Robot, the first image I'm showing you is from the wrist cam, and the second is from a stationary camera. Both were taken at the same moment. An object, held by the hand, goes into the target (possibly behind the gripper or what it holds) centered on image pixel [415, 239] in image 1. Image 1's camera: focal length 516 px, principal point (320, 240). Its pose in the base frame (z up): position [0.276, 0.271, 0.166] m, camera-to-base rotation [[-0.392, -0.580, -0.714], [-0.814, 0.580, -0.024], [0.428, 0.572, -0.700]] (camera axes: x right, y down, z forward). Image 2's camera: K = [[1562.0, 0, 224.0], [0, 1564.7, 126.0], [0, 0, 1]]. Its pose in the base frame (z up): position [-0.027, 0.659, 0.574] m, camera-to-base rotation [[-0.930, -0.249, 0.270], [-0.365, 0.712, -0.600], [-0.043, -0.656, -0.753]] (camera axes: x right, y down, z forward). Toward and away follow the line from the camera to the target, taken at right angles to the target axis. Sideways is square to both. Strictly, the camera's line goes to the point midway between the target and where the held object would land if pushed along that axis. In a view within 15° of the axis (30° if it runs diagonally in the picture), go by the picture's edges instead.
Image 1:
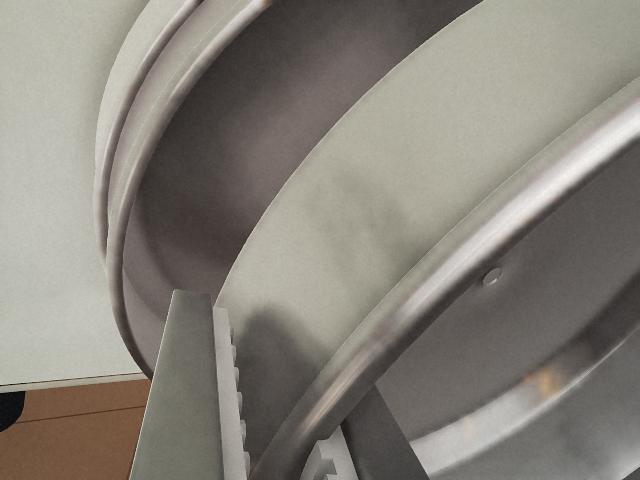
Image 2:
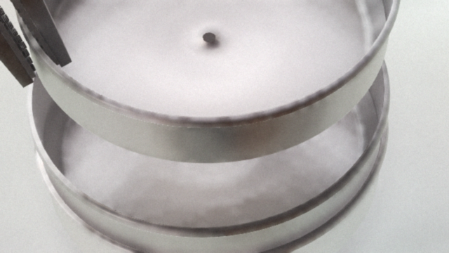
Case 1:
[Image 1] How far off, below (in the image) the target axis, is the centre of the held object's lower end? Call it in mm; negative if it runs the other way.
-7.1
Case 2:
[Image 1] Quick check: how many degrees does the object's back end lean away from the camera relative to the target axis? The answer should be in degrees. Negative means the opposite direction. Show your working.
Leading end at (487, 272)
30 mm back along its center line: (583, 367)
If it were straight, that would be at (585, 363)
The difference has a component of 1.7 px further from the camera
At about 1.66 px/mm, that's 1.7 / 1.66 = 1.0 mm
Its back end leans asin(1.0 / 30) = 2° that way, so its leading end points nearer to the camera
Answer: 2
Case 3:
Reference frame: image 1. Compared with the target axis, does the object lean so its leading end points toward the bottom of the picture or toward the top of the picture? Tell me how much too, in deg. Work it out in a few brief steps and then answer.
Leading end at (487, 272)
30 mm back along its center line: (583, 367)
If it were straight, that would be at (585, 363)
The difference has a component of 3.3 px toward the bottom of the picture
At about 5.04 px/mm, that's 3.3 / 5.04 = 0.7 mm
Its back end leans asin(0.7 / 30) = 1° that way, so its leading end points toward the top of the picture
Answer: 1 degree up
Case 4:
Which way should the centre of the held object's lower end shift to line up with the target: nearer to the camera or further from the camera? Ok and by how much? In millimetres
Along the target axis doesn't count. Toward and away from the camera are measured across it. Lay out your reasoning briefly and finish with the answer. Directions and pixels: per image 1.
Image 1: leading end at (487, 272), target at (415, 239)
Image 2: leading end at (209, 40), target at (207, 87)
Let g be the gap along the axis, d the offset away from image 1's camera, and s the offset downward in image 1
s ≈ -7.1 mm
In image 1 it looks 17.6 mm out along the axis: 0.79 g + 0.61 d + 0.02 s = 17.6
In image 2 it looks 2.1 mm across the axis (right is positive): 0.98 d - 0.19 s = 2.1
Solving: g = 21.9 mm, d = 0.8 mm
Answer: 0.8 mm nearer
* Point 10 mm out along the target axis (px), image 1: (436, 262)
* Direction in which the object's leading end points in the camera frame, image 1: [-0.43, -0.60, 0.67]
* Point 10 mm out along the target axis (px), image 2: (206, 71)
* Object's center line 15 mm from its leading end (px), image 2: (208, 15)
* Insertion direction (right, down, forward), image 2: [0.04, 0.66, 0.75]
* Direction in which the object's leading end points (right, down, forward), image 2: [0.01, 0.64, 0.77]
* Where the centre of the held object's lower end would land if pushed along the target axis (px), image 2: (211, 75)
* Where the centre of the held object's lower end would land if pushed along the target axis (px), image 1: (435, 222)
